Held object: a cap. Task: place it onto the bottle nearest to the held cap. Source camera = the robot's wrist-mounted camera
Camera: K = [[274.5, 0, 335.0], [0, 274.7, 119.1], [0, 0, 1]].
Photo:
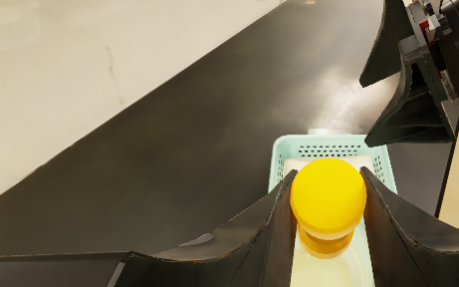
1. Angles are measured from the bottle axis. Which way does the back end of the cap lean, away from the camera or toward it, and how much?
Toward the camera, 9 degrees.
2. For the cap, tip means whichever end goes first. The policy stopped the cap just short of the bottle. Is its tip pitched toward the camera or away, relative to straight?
Its tip is pitched away from the camera.
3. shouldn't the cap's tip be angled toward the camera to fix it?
yes
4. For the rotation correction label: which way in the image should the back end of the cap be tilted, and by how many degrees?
Right, 4°
